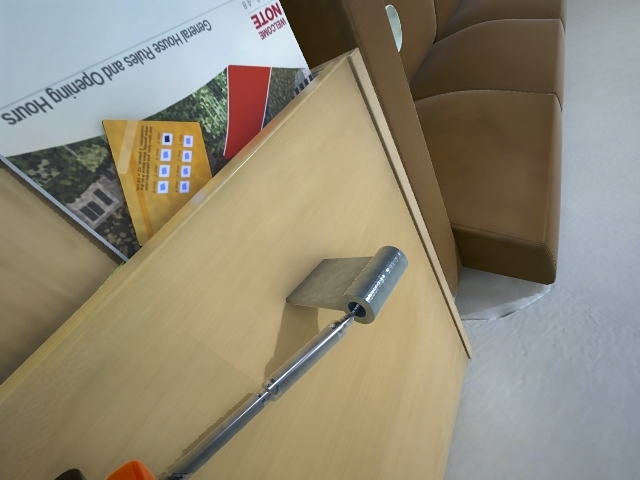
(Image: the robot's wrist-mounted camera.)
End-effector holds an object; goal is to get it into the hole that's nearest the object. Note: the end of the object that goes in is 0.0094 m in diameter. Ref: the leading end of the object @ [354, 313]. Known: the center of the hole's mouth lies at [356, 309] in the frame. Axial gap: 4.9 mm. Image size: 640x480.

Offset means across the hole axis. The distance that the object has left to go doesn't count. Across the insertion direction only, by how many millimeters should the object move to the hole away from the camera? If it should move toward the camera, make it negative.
+2.4 mm
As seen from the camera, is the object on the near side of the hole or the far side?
near
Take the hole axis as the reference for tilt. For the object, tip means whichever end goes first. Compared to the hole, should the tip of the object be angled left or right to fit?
Left.
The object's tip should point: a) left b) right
a
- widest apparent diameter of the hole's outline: 21 px
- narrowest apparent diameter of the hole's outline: 12 px
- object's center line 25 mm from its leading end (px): [321, 344]
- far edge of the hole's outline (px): [353, 314]
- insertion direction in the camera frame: [0.55, -0.52, 0.65]
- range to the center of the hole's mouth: 17.0 cm
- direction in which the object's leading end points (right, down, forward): [0.69, -0.44, 0.57]
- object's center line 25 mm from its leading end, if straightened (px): [328, 350]
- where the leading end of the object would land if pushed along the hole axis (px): [358, 307]
